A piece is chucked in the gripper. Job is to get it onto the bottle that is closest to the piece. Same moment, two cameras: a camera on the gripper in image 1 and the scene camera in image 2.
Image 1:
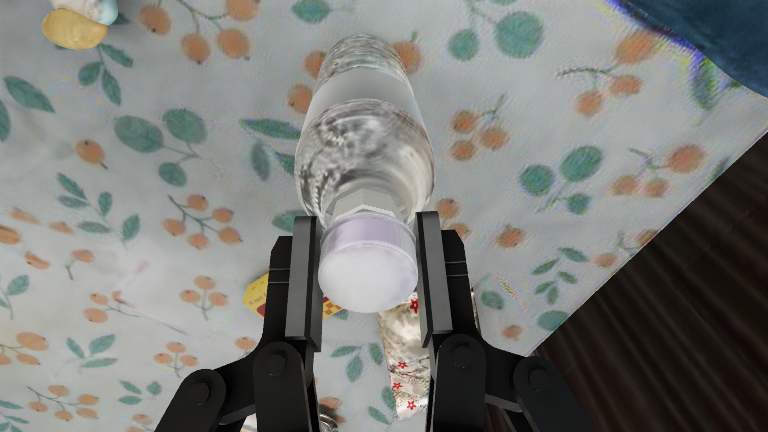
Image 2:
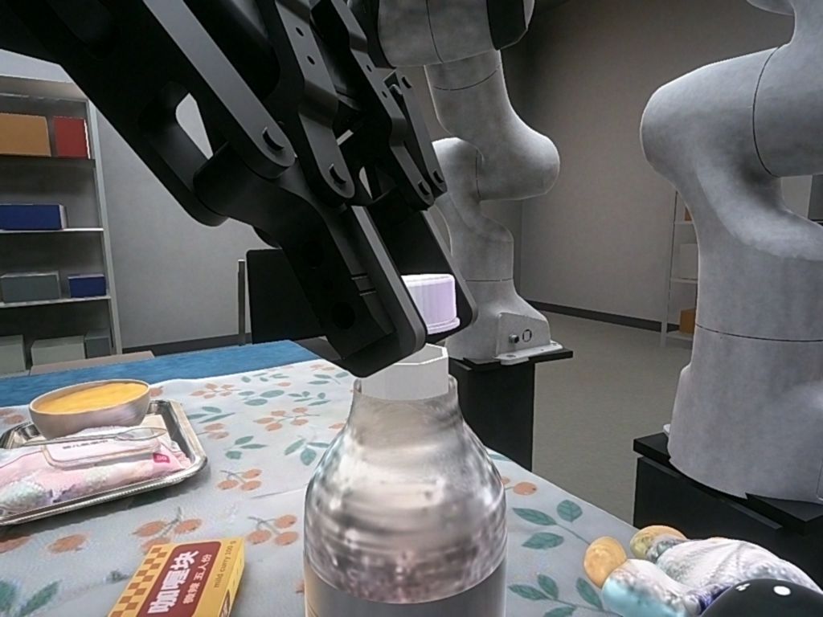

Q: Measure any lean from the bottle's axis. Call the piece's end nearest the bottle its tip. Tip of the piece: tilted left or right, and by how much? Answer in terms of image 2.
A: Right by 4°

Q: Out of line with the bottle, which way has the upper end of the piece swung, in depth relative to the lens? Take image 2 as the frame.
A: Away from the lens

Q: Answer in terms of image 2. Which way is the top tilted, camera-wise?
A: Away from the camera.
